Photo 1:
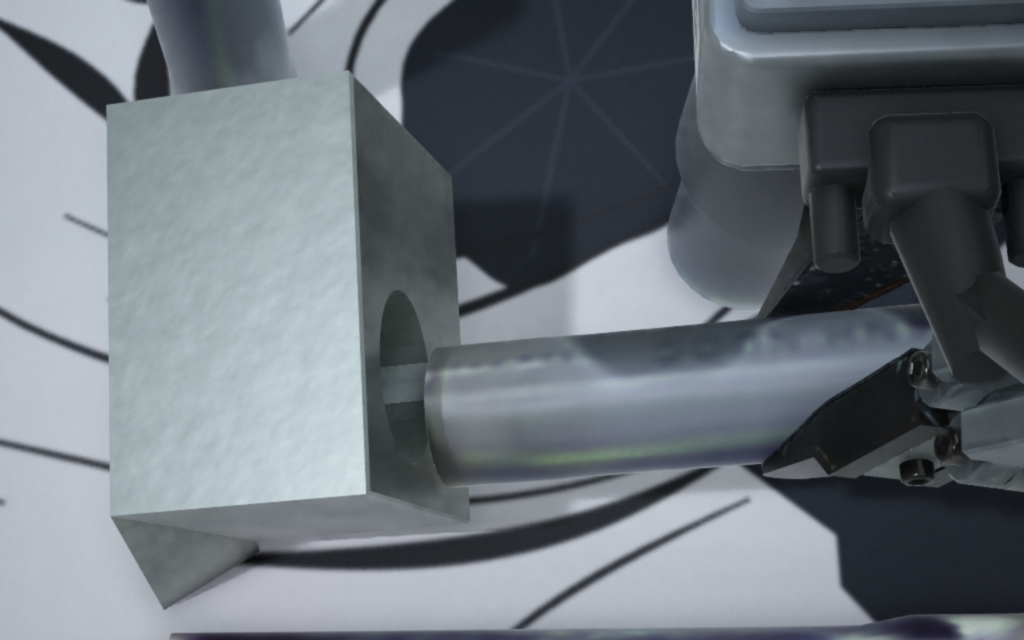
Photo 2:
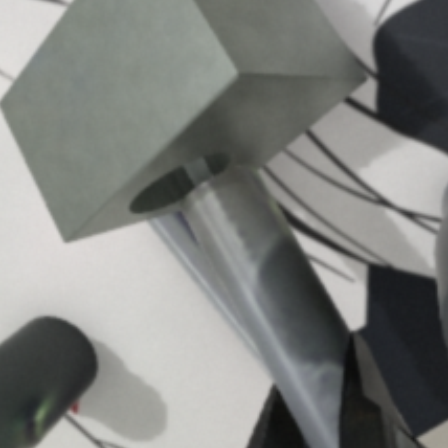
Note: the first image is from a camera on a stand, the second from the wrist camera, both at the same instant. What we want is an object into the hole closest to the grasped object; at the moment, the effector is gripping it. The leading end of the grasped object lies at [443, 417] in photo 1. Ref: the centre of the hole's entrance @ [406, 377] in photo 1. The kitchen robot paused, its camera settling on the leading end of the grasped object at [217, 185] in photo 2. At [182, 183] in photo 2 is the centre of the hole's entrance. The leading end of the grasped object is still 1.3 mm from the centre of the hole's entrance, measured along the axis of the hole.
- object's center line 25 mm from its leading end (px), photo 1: [575, 406]
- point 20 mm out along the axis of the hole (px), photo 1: [517, 365]
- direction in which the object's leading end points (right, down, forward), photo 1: [-0.97, 0.09, 0.21]
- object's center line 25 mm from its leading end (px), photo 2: [256, 255]
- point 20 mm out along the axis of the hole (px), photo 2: [216, 245]
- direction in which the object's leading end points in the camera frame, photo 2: [-0.52, -0.83, 0.22]
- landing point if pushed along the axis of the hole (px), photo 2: [215, 182]
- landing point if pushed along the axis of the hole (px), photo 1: [436, 417]
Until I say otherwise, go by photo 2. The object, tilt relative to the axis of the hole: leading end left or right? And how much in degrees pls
0°
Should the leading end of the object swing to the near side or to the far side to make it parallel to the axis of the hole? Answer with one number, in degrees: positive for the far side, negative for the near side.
1
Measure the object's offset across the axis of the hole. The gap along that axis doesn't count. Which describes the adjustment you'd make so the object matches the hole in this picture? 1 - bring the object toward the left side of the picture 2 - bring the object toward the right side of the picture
1
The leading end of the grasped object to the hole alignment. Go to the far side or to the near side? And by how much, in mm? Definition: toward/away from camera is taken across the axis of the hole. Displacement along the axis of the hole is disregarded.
17.1 mm to the near side
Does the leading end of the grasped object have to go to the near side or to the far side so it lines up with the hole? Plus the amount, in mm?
17.1 mm to the near side
